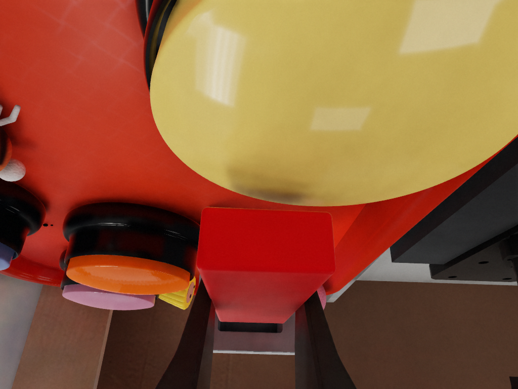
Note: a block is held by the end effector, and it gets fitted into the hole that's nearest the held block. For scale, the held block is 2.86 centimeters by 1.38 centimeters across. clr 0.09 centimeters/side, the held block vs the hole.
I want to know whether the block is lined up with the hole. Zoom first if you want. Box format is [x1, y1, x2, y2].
[180, 220, 330, 370]
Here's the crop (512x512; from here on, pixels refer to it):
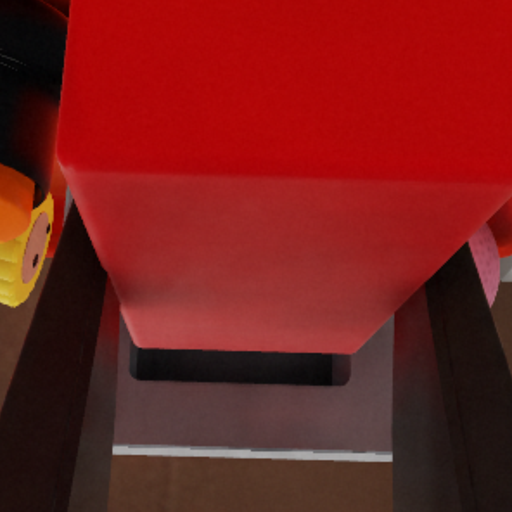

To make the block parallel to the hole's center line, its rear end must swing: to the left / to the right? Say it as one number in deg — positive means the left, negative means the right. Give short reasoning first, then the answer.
Leading end at x=247, y=295
50 mm back along its center line: x=266, y=208
If it were straight, that would be at x=272, y=209
The difference has a component of 5.8 px to the left
At about 11.01 px/mm, that's 5.8 / 11.01 = 0.5 mm
Its rear end leans asin(0.5 / 50) = 1° that way, so its leading end points to the right
=> -1

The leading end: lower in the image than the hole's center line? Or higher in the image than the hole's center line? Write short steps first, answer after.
Leading end at x=247, y=295, hole at x=241, y=323
Gap along the axis ≈ 15.1 mm
Pushed straight in, it lands at x=242, y=311
Its miss has a component of 11.6 px toward the top of the picture
Scale that way ≈ 7.53 px/mm
Offset = 11.6 / 7.53 = 1.5 mm
=> Higher

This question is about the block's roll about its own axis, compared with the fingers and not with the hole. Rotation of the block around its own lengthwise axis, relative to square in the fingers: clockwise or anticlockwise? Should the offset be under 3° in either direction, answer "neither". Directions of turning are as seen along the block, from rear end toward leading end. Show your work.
Across its leading end, its midline runs from x=135, y=291 to x=358, y=298
Square in the fingers, that would run from x=135, y=292 to x=358, y=297
So it's rolled about 0°
=> neither
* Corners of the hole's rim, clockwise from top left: x=136, y=262, x=349, y=269, x=350, y=386, x=128, y=379
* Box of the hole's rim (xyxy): [128, 262, 350, 386]
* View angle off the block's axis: 9°
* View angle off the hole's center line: 8°
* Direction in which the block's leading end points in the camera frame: [-0.05, 0.44, 0.90]
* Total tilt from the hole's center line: 1°
